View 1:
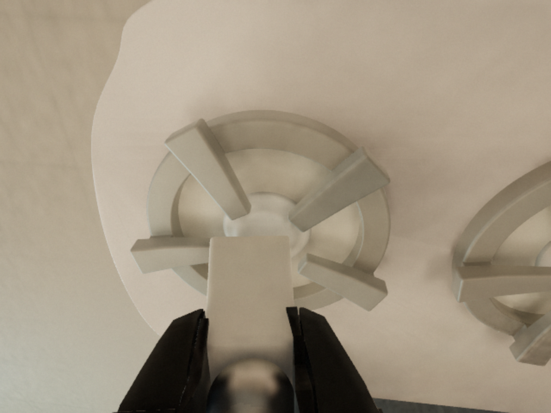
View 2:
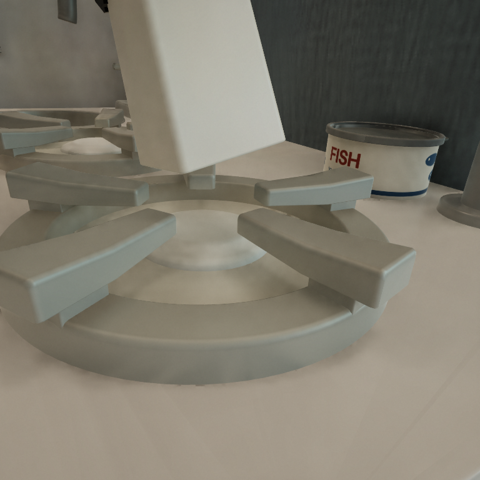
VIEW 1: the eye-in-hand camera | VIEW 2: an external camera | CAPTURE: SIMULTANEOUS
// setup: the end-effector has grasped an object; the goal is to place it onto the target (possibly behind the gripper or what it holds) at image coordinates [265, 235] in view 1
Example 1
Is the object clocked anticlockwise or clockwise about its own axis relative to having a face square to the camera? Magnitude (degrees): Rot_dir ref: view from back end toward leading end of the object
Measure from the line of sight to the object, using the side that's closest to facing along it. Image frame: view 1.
Anticlockwise, 1 deg

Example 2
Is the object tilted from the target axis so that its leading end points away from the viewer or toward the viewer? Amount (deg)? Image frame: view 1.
Away, 12 deg

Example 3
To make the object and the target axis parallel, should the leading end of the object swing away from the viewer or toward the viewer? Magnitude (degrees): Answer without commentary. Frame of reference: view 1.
Toward, 12 deg

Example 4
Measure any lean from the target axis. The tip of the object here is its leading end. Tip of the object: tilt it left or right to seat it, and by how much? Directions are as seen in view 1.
Right by 7°

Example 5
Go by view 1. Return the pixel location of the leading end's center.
(250, 269)

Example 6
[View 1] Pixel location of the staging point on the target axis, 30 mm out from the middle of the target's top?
(258, 276)

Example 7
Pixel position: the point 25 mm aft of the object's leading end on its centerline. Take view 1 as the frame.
(250, 304)

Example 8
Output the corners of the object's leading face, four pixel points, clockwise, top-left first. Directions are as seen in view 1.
(209, 236), (289, 234), (287, 298), (214, 301)

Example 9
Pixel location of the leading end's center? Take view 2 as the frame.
(209, 153)

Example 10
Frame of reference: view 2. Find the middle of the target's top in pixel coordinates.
(203, 224)

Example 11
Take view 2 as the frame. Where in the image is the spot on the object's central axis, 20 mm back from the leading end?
(194, 87)

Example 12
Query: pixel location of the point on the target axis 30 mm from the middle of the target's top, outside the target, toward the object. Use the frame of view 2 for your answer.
(204, 139)

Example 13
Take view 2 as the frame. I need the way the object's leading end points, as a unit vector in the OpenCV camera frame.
[0.19, 0.90, 0.39]

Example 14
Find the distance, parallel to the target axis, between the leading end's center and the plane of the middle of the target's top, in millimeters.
26.3 mm

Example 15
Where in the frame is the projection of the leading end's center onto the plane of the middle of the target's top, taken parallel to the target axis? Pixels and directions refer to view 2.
(208, 228)

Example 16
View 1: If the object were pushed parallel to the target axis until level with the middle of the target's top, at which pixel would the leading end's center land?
(258, 234)

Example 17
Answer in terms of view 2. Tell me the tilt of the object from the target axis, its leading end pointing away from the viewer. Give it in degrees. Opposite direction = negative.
-3

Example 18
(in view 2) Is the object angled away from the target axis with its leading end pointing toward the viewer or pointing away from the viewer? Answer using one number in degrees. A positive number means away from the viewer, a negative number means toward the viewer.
-3
